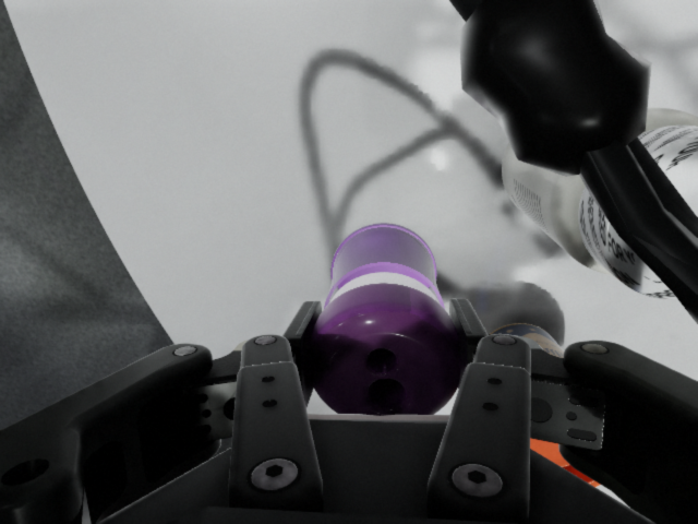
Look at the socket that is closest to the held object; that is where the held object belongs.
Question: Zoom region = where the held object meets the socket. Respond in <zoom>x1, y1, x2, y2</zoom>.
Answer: <zoom>250, 210, 500, 460</zoom>
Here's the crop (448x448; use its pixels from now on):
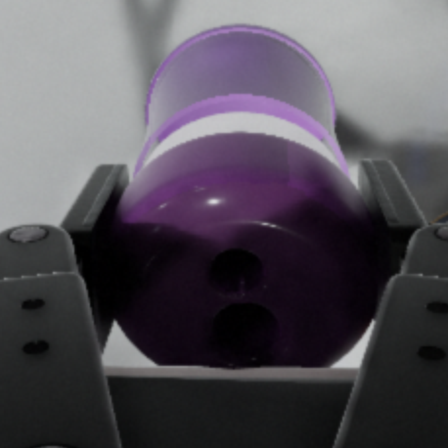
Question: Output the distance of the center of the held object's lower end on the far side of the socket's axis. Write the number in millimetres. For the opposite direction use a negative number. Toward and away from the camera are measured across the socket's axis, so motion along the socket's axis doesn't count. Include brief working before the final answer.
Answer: Leading end at [241, 204], socket at [240, 195]
Gap along the axis ≈ 8.2 mm
Pushed straight in, it lands at [241, 184]
Its miss has a component of 11.3 px toward the camera
Scale that way ≈ 4.47 px/mm
Offset = 11.3 / 4.47 = 2.5 mm
So: -2.5
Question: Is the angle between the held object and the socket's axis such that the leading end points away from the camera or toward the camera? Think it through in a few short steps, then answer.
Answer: If it were straight, the held object would be seen about 29° from end-on
It's seen about 35° from end-on
Its rear end leans 35 - 29 = 6° away from the camera, so its leading end points toward the camera
So: Toward
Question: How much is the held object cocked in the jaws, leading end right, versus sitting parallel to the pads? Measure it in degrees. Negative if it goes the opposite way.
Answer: 0
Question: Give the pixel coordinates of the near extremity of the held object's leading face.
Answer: [240, 111]
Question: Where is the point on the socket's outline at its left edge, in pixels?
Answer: [137, 196]
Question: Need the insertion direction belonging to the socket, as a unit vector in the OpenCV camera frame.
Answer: [0.07, -0.36, 0.93]
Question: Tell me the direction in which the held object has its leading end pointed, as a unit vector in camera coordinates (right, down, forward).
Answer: [0.07, -0.46, 0.89]
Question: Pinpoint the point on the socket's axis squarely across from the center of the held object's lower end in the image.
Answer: [240, 216]
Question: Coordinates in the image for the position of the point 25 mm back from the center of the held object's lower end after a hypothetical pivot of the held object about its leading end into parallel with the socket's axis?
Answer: [242, 281]
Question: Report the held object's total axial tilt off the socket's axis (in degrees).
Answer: 6 deg
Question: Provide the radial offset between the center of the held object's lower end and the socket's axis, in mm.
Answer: 2.5 mm
